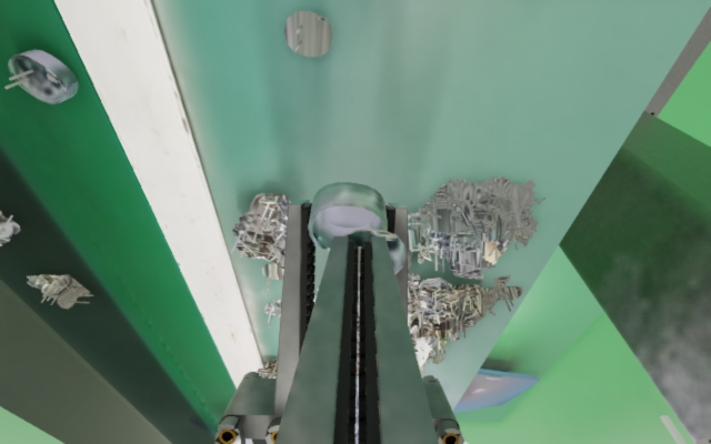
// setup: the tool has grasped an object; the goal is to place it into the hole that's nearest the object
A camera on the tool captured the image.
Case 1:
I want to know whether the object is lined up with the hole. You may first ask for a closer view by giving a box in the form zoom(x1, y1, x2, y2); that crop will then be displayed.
zoom(270, 120, 480, 330)
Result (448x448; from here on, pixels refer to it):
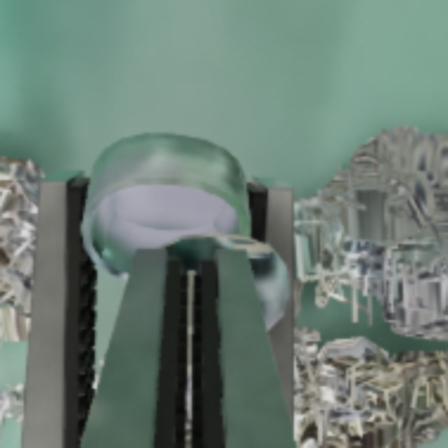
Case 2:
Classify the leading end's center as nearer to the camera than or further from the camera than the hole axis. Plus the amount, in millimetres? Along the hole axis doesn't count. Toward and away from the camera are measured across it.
further, 6.9 mm
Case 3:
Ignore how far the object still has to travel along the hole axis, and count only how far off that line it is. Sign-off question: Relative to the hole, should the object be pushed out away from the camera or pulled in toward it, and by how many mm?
In toward the camera, 6.9 mm
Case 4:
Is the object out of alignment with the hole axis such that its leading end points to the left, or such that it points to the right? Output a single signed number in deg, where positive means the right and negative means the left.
1
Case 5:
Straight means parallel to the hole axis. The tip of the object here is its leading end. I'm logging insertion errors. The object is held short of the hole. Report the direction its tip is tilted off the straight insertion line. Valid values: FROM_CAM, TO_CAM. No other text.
FROM_CAM
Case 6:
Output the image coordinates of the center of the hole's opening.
[165, 235]
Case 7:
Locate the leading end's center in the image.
[214, 287]
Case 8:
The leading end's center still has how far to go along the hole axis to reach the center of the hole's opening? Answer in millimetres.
5.0 mm
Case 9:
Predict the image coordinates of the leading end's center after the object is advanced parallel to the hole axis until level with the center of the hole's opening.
[212, 266]
